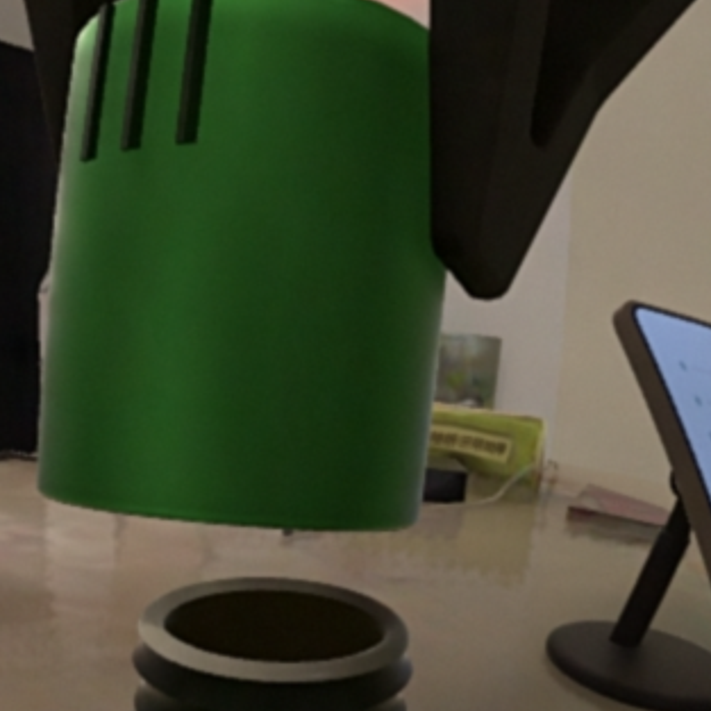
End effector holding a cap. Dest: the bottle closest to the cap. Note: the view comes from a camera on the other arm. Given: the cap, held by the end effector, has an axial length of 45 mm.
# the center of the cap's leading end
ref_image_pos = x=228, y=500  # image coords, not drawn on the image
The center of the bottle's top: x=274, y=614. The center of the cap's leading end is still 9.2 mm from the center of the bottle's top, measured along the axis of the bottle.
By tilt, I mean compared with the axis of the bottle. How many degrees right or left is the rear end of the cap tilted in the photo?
3° right.
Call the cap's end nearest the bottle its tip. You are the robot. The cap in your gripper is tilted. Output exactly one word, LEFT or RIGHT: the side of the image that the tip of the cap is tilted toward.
LEFT
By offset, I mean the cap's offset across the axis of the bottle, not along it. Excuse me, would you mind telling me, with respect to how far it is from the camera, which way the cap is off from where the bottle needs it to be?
Too far from the camera
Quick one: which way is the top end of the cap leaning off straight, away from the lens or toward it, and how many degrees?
Away from the lens, 6°
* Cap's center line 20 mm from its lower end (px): x=246, y=295
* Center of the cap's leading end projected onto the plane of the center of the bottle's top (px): x=225, y=590
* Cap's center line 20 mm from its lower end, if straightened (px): x=233, y=292
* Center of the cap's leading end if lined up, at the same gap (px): x=279, y=517
